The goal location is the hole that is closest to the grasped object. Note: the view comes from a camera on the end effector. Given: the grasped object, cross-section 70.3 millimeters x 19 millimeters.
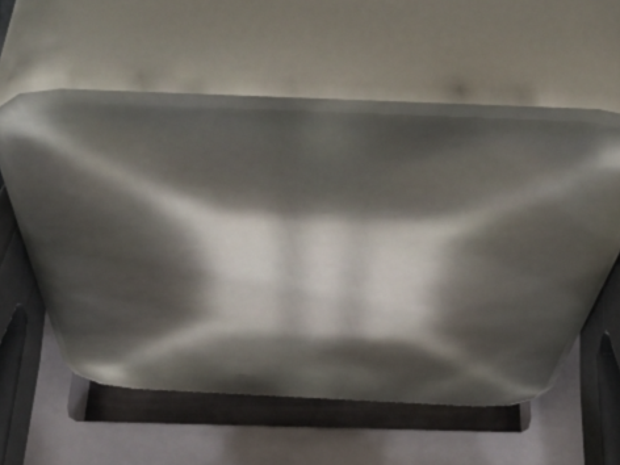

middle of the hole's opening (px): [300, 360]
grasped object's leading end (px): [309, 342]
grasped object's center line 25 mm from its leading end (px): [314, 264]
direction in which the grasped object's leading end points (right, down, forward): [-0.05, 0.59, 0.80]
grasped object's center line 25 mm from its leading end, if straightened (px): [303, 277]
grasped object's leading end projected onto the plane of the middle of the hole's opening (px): [311, 362]

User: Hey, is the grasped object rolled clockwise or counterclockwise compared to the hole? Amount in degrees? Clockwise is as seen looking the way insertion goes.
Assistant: clockwise, 0.4°

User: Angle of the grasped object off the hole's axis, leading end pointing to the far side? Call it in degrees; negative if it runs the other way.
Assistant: -3.9

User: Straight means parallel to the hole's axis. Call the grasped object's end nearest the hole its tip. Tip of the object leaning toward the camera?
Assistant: Yes
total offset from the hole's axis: 2 mm
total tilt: 5.5°
